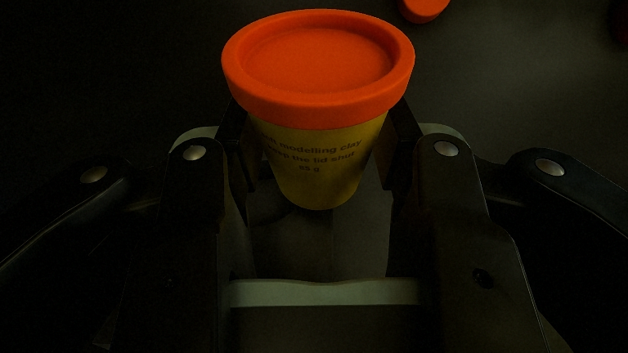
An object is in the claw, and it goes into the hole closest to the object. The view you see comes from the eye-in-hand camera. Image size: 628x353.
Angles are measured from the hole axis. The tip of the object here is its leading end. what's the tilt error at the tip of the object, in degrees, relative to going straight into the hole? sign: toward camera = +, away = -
-11°

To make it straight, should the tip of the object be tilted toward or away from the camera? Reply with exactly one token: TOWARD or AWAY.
TOWARD

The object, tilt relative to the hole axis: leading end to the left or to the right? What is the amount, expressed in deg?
right, 1 degree

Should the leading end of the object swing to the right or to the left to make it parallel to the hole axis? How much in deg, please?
left, 1 degree

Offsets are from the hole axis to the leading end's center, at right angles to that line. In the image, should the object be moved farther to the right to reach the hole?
No
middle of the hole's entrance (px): (260, 188)
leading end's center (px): (318, 172)
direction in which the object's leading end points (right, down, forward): [0.02, 0.60, 0.80]
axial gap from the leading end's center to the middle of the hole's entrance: 8.8 mm
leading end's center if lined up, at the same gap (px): (256, 174)
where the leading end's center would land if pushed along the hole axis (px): (318, 187)
